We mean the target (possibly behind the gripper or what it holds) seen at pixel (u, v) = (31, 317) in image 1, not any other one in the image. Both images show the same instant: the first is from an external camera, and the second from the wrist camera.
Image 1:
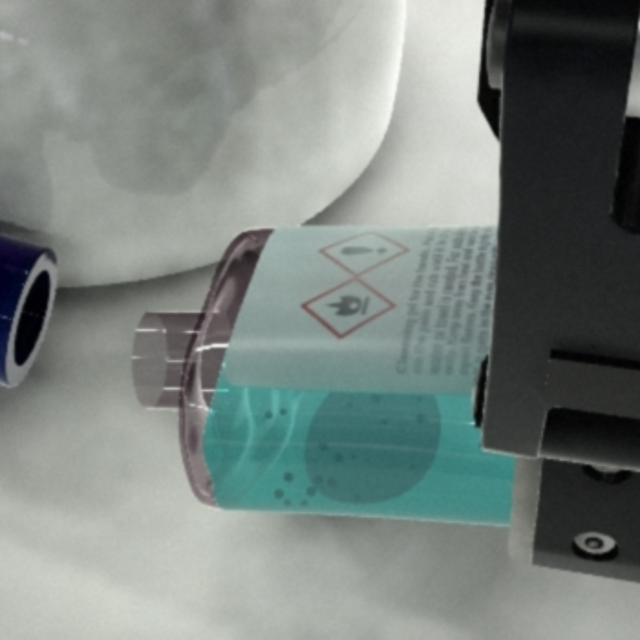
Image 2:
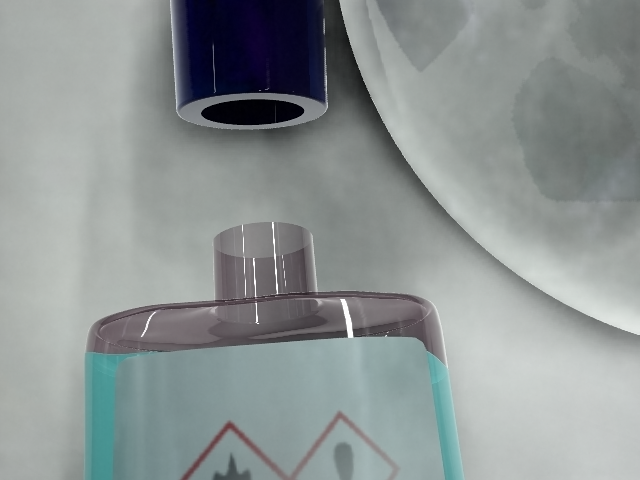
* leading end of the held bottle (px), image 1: [150, 359]
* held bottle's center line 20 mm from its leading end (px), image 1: [276, 363]
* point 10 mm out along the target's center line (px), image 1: [93, 333]
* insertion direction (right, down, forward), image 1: [-0.96, -0.25, 0.10]
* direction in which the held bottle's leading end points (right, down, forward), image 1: [-0.95, -0.02, 0.30]
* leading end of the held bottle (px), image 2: [262, 241]
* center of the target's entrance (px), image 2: [253, 112]
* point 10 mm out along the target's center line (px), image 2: [257, 179]
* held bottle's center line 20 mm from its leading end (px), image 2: [271, 374]
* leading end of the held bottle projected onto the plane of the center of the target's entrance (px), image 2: [255, 116]
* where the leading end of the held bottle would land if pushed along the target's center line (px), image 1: [31, 328]
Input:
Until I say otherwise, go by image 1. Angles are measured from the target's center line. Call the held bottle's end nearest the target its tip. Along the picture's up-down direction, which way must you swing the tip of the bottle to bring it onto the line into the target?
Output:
Upward
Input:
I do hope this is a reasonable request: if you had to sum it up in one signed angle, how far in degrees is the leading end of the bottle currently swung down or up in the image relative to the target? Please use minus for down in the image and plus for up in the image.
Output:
-12°
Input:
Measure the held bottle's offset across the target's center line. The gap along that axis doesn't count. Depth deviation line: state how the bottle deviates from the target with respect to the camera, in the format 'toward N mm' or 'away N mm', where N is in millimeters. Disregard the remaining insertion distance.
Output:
away 2.0 mm
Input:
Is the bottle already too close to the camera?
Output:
No
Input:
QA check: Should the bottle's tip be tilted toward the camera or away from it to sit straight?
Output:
The tip should be tilted 13° toward the camera.
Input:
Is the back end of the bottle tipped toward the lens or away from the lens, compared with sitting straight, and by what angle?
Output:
Toward the lens, 13°
